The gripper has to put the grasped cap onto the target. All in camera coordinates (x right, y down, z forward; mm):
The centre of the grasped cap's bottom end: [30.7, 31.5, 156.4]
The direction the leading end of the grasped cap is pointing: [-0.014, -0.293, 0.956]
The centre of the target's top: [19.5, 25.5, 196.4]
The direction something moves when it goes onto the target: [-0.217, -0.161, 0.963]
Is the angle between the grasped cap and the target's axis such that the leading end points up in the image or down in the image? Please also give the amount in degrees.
up, 8°
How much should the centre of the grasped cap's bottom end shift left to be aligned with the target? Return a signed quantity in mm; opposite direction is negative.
2.2
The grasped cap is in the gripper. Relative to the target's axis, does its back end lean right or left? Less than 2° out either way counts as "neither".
left
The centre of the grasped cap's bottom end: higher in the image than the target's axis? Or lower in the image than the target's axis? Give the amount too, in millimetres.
higher, 0.6 mm
